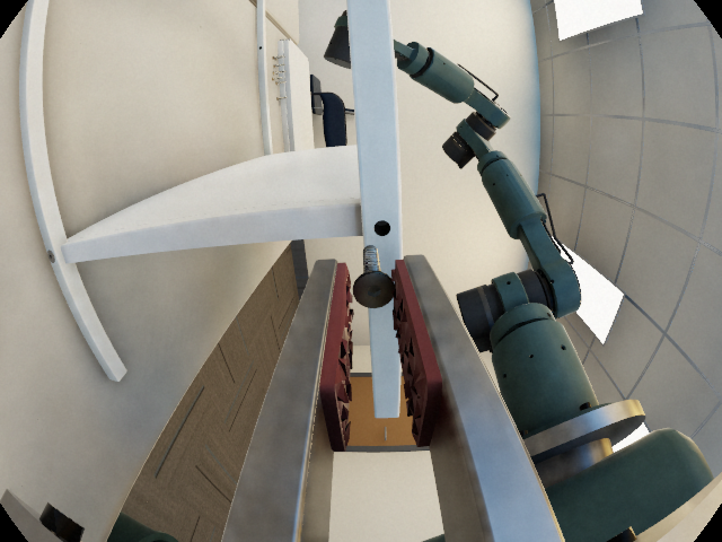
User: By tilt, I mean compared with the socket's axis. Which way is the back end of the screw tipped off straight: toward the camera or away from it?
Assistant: The back end is tipped toward the camera.
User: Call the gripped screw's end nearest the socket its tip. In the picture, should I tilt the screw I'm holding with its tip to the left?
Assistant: No
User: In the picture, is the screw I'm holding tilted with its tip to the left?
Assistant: Yes
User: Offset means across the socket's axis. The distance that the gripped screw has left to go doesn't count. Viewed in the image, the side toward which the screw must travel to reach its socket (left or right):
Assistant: Right
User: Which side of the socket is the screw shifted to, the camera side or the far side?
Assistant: The far side, 1 mm.
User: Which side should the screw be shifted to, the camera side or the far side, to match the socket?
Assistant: The camera side, 1 mm.
